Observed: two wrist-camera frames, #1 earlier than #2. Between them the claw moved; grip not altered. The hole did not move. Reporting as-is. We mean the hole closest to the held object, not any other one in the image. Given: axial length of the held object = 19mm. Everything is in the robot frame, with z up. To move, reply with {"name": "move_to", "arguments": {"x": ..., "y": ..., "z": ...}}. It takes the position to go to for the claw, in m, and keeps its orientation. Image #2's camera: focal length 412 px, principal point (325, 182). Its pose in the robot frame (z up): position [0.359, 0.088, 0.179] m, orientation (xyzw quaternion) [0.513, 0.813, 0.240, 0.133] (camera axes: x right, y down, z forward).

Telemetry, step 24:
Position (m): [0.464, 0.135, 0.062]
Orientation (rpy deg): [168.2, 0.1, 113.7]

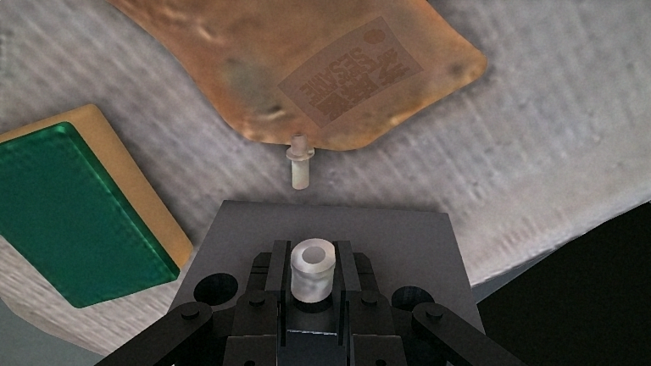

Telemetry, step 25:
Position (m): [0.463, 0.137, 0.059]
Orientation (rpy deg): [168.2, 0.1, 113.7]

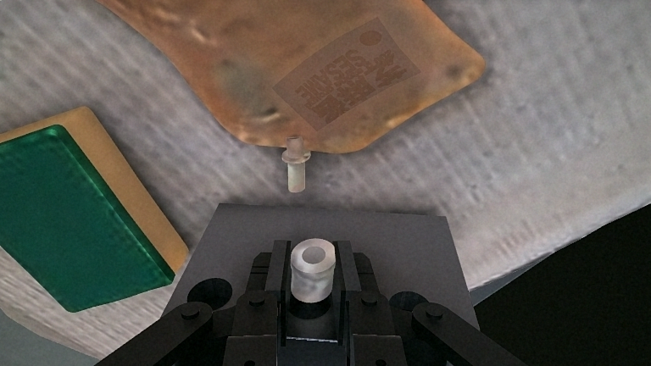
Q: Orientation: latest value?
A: [168.2, 0.1, 113.7]
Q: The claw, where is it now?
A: [0.463, 0.137, 0.059]
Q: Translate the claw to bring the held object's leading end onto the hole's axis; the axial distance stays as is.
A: {"name": "move_to", "arguments": {"x": 0.463, "y": 0.136, "z": 0.058}}
